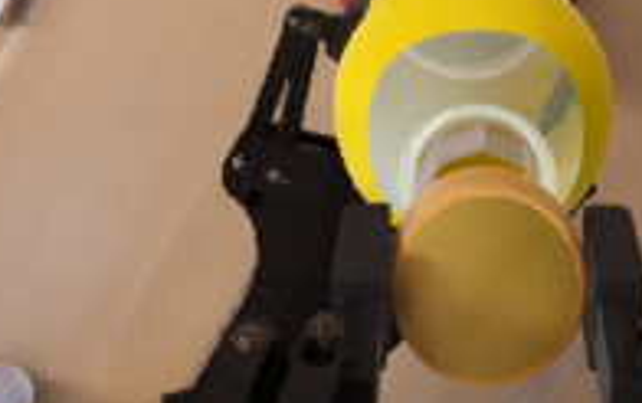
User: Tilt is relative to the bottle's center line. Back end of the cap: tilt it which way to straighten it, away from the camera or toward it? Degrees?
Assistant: Away from the camera, 12.3°
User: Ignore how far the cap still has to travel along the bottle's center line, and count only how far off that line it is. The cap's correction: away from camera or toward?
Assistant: Away from the camera.
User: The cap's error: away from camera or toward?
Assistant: Toward the camera.
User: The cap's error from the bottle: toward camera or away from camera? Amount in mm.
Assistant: Toward camera, 2.7 mm.
